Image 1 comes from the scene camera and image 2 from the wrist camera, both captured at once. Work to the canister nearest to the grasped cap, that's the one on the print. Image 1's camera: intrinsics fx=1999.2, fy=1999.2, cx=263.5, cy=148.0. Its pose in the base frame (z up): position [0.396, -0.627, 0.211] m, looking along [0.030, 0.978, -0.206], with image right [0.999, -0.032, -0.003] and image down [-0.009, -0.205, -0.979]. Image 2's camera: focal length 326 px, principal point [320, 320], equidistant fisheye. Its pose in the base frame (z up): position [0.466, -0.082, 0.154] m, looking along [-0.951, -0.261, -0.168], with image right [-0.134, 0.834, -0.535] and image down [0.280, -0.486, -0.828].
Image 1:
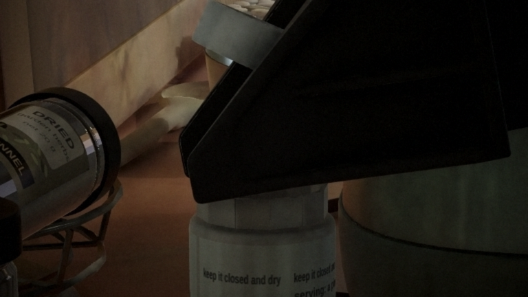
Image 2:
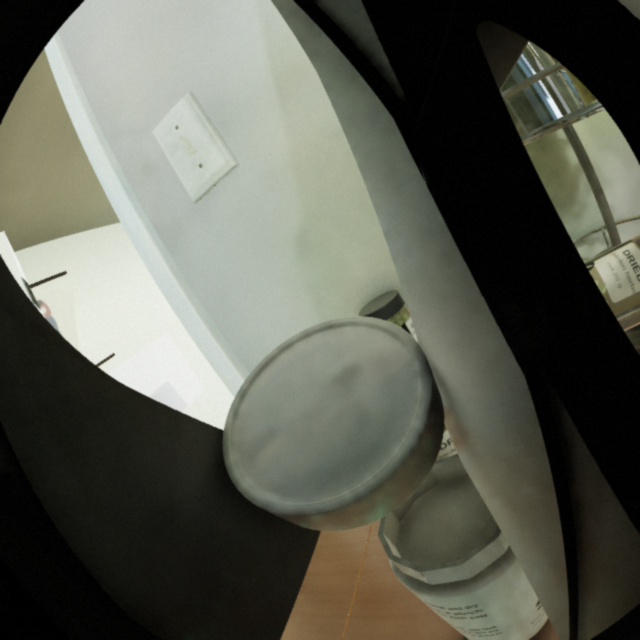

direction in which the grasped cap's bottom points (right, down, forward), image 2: [0.46, 0.69, 0.56]
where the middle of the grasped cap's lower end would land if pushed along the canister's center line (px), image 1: [263, 192]
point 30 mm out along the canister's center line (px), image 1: [262, 76]
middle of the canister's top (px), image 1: [262, 185]
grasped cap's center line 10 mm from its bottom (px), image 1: [278, 36]
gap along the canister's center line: 0.0331 m
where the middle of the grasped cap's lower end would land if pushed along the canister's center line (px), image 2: [408, 520]

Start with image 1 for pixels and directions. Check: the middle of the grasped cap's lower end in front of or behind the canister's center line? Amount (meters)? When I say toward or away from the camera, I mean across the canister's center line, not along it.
0.0093 m in front

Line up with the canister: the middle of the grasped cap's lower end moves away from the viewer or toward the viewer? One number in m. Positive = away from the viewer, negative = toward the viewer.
0.0093
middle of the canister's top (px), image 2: [443, 506]
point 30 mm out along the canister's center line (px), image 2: [389, 423]

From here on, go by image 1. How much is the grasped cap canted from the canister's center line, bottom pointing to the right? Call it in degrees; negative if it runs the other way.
-24

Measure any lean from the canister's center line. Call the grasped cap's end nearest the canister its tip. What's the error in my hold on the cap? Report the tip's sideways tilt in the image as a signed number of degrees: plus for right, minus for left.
-24°

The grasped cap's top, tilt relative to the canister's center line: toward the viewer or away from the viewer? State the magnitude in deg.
7° away

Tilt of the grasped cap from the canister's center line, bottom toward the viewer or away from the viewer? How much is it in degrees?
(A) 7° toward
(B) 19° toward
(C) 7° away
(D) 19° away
A
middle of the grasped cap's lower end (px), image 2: [341, 430]
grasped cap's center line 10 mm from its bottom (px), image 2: [318, 405]
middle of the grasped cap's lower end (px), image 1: [263, 70]
